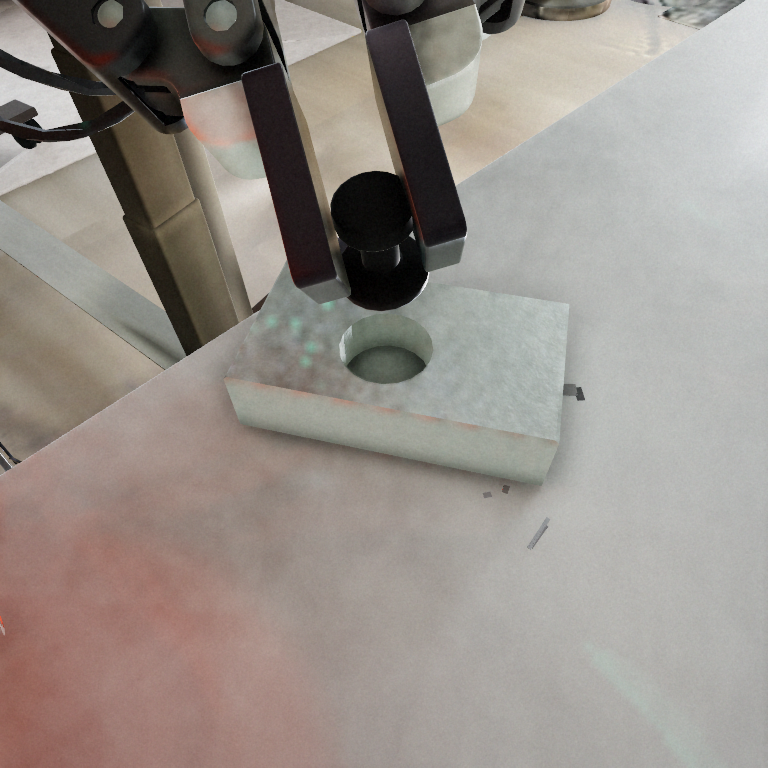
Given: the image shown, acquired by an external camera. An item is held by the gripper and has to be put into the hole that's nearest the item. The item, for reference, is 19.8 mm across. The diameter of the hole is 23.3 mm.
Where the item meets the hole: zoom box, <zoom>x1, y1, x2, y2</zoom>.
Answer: <zoom>240, 60, 570, 390</zoom>
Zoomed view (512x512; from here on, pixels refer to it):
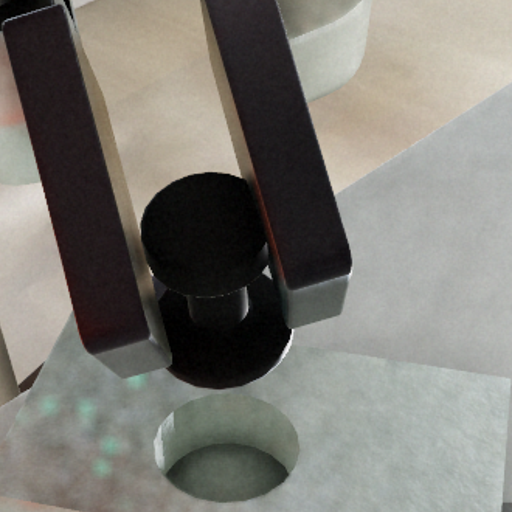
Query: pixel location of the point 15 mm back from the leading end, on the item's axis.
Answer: (211, 259)
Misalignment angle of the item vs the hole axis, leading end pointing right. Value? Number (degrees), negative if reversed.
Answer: 5
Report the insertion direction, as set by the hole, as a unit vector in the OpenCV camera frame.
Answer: [0.01, 0.62, 0.79]
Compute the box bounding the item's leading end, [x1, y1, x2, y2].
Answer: [152, 277, 293, 392]
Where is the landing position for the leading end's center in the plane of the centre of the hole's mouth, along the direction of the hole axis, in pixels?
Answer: (224, 447)
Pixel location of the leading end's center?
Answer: (222, 332)
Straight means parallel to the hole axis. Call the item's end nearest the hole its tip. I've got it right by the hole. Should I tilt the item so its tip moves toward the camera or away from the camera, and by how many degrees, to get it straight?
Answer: Tip toward the camera, 11°
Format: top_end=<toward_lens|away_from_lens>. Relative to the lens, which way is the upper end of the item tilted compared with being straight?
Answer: top_end=toward_lens
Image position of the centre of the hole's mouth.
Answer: (226, 445)
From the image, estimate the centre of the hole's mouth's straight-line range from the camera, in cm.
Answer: 14.6 cm
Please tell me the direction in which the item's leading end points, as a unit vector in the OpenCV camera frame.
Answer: [0.09, 0.45, 0.89]
